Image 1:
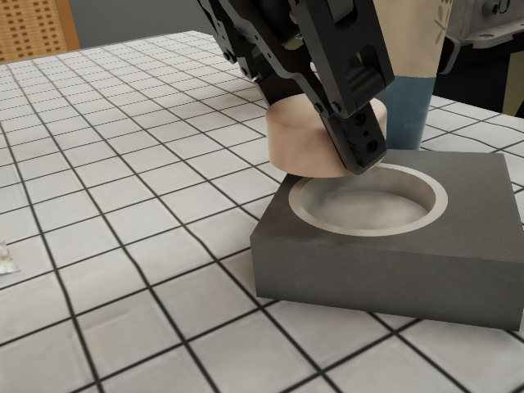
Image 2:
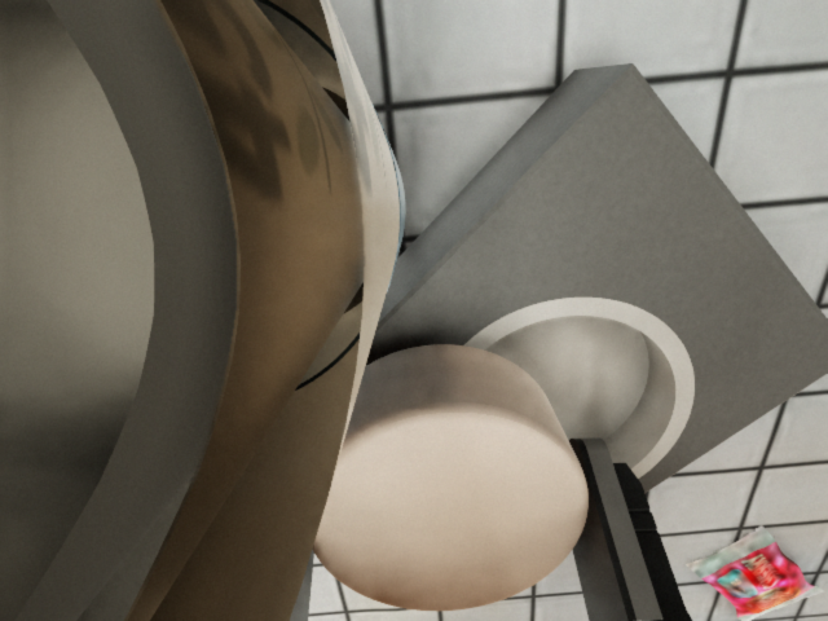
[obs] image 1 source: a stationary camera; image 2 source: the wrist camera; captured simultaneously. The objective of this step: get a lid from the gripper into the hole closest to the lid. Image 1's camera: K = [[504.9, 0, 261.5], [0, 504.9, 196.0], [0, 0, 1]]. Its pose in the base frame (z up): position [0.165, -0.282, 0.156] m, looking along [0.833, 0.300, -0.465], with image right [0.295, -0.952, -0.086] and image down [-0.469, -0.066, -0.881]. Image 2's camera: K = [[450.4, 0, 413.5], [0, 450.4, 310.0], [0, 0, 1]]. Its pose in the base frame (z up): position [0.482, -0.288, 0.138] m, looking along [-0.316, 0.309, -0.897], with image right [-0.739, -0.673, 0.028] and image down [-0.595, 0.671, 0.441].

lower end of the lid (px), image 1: [325, 153]
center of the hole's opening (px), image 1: [365, 194]
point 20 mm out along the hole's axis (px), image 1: [366, 157]
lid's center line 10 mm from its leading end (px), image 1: [325, 135]
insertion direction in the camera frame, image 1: [0.09, 0.88, 0.47]
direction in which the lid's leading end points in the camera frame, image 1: [0.08, 0.88, 0.46]
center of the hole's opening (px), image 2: [560, 417]
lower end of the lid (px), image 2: [438, 445]
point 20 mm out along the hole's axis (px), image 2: [585, 468]
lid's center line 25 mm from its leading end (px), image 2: [447, 524]
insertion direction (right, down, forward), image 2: [-0.03, -0.44, 0.90]
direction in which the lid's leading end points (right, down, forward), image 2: [-0.03, -0.43, 0.90]
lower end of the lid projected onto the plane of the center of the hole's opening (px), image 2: [435, 421]
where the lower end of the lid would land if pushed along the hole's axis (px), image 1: [326, 169]

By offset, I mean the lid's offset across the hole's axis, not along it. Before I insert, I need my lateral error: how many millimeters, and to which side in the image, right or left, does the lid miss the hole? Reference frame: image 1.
20 mm, left

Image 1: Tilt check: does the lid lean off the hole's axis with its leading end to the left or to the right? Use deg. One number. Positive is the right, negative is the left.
-1

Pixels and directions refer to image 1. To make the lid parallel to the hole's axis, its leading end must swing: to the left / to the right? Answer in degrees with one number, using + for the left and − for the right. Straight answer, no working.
-1

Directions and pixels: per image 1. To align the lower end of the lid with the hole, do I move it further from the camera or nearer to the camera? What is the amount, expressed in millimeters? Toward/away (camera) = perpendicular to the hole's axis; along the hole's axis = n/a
nearer, 30 mm

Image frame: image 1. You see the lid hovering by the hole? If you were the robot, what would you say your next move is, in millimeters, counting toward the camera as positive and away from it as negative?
+30 mm
